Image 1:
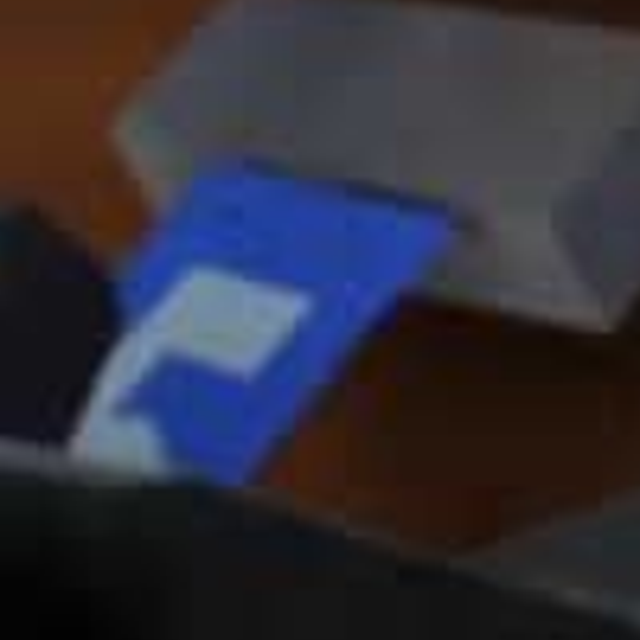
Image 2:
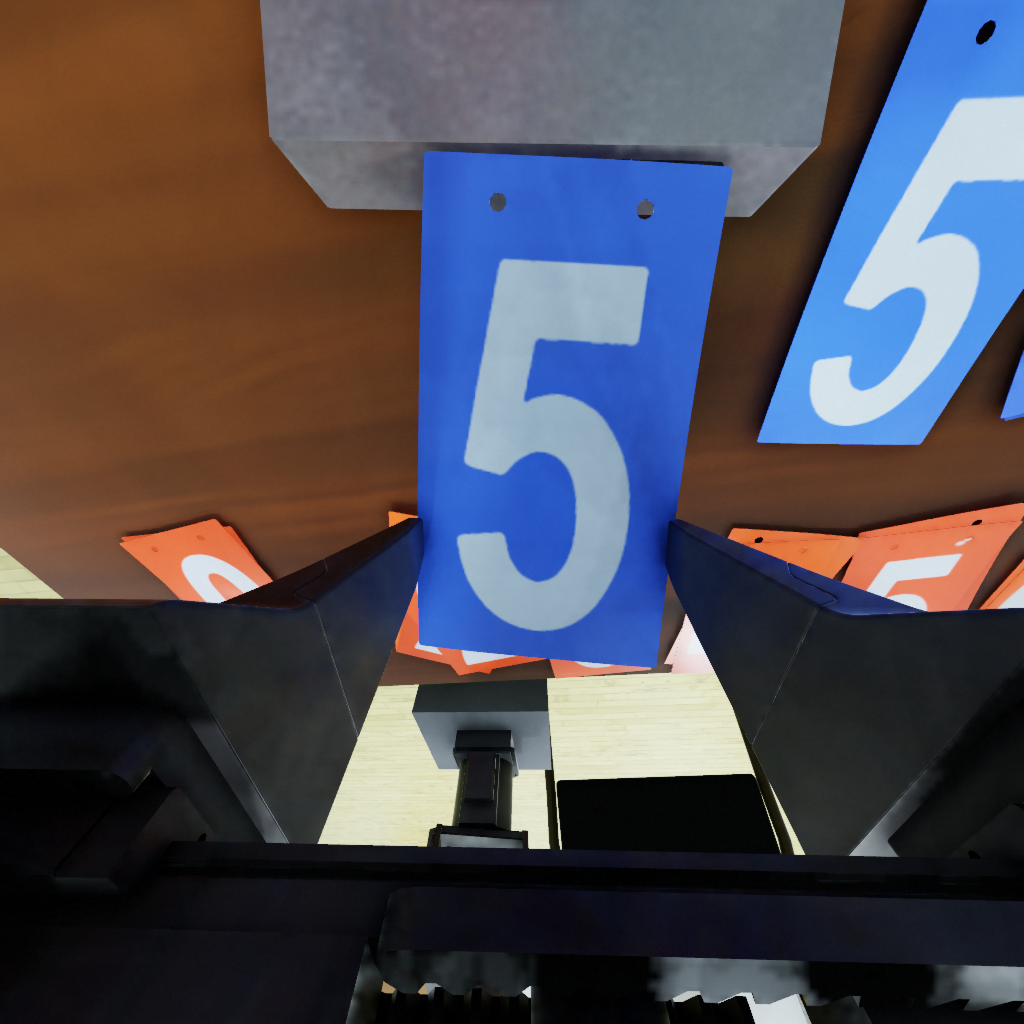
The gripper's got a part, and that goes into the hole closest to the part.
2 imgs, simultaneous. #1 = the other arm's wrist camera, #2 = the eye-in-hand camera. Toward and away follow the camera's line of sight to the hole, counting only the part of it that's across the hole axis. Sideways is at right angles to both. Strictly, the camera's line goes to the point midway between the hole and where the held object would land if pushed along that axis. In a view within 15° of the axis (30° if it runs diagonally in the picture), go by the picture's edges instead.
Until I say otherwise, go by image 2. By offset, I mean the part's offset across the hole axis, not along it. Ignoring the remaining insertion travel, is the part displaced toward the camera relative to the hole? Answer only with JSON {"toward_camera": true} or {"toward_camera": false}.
{"toward_camera": true}
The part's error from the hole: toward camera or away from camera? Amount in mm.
Toward camera, 5.8 mm.
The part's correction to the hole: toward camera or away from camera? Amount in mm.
Away from camera, 5.8 mm.
